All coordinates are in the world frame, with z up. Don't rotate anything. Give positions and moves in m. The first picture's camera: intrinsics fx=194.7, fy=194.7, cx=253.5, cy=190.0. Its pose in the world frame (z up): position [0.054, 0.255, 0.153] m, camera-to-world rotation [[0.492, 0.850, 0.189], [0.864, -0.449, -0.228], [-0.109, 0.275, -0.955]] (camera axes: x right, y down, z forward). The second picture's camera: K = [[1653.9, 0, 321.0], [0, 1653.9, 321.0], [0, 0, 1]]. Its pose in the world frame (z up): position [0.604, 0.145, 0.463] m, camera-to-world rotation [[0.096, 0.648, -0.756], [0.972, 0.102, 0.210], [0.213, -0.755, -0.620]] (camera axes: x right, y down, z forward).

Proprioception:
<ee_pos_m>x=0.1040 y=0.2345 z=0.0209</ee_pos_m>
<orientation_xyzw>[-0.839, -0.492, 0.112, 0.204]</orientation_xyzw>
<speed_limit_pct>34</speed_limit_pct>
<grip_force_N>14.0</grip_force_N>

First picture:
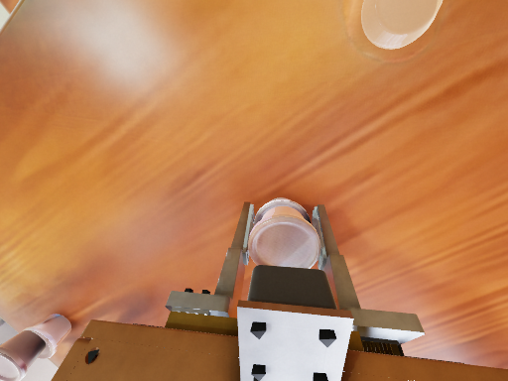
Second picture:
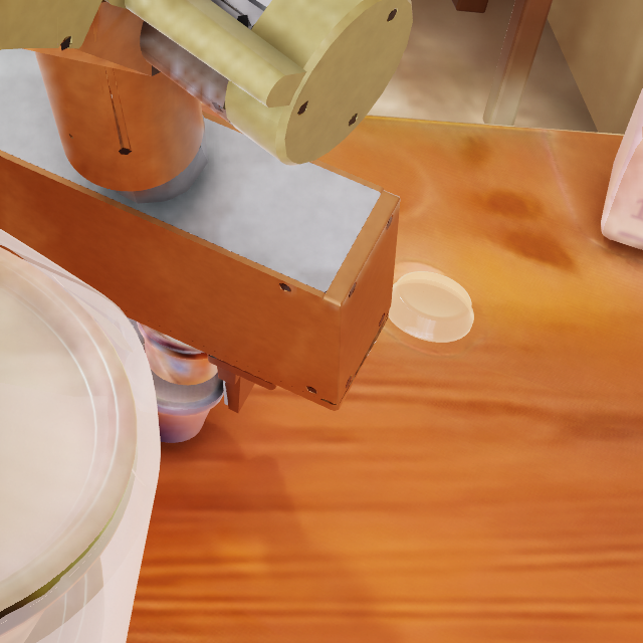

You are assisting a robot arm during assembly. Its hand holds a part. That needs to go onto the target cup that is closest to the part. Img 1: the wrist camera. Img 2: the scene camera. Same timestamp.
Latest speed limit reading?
34%
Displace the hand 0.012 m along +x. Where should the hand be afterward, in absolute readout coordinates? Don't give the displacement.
x=0.1160 y=0.2345 z=0.0209
